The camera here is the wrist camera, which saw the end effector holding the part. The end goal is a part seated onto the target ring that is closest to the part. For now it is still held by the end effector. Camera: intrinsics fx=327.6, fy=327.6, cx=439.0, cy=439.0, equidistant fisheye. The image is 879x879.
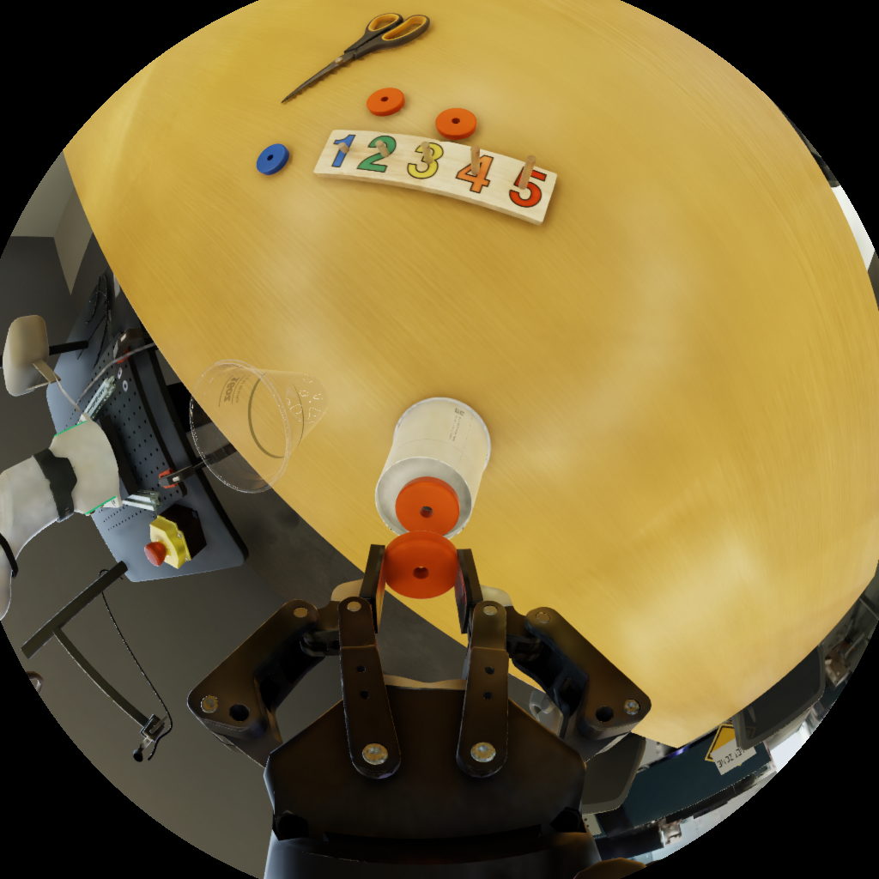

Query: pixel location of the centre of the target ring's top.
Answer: [426, 512]
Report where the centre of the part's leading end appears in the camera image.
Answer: [421, 560]
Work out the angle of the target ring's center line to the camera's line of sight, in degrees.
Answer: 31
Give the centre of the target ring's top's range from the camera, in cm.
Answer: 18.8 cm
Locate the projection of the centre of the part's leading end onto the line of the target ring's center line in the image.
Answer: [416, 547]
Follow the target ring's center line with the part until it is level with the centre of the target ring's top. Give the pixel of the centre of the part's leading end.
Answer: [430, 524]
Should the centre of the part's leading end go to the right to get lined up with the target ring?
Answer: No
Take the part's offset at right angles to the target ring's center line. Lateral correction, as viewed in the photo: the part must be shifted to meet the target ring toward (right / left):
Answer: Left
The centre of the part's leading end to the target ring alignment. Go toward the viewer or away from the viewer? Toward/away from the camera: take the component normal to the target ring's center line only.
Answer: Toward
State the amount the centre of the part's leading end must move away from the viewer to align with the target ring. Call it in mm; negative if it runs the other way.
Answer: -7
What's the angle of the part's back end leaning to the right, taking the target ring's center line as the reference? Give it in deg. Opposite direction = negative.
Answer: 9
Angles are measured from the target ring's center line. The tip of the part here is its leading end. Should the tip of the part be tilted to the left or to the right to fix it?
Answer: The tip should be tilted to the right.
